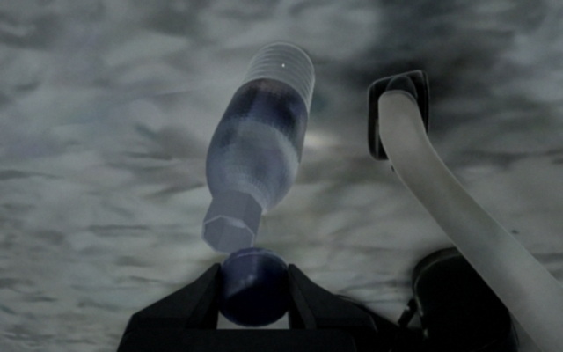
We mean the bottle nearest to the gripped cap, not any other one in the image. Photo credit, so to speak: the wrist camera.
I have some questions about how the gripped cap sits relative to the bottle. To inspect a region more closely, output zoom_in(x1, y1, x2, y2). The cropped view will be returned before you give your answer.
zoom_in(150, 132, 370, 352)
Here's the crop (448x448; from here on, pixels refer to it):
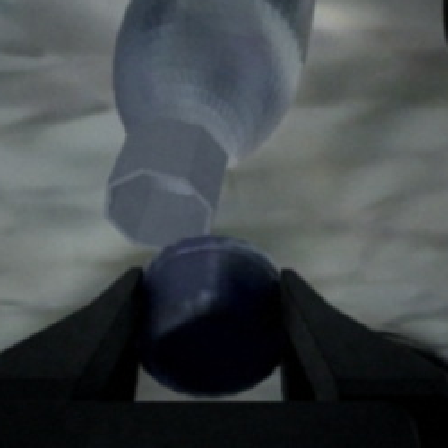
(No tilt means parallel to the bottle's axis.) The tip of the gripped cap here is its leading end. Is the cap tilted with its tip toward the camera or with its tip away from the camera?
It's tilted 3.1° with its tip away from the camera.
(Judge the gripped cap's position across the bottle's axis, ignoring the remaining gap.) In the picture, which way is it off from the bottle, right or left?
right
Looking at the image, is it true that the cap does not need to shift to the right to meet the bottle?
Yes
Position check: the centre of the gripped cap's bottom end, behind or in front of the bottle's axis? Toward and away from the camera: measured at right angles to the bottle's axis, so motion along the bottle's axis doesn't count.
Behind
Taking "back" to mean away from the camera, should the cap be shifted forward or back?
forward
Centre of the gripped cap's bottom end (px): [212, 278]
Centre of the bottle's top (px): [158, 212]
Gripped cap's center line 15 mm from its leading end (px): [210, 326]
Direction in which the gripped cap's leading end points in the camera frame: [-0.03, -0.58, 0.81]
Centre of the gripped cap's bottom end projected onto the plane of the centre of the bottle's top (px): [219, 249]
